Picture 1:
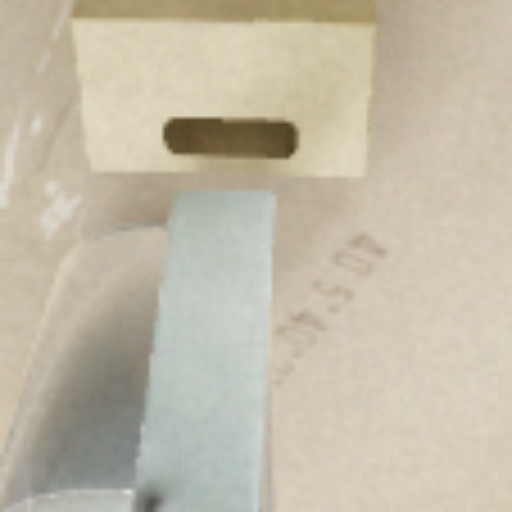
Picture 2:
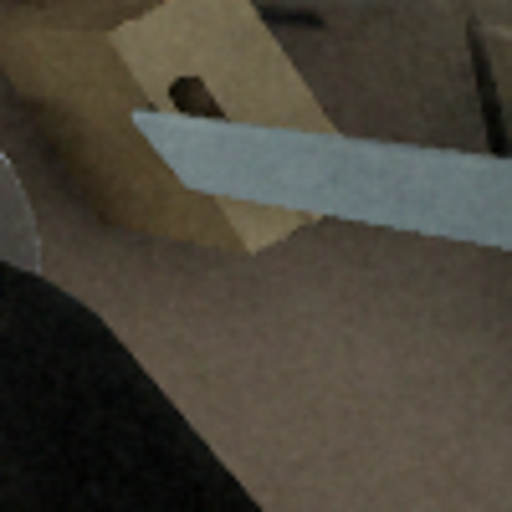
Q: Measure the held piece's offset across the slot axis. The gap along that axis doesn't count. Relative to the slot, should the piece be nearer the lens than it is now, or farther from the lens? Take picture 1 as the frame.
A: Nearer
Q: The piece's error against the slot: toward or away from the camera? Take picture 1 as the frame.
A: Away
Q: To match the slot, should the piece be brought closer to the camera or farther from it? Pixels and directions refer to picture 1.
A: Closer
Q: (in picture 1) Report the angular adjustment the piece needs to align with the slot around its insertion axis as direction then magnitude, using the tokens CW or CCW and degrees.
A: CW 6
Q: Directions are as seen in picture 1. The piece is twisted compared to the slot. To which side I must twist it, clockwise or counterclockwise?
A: Clockwise
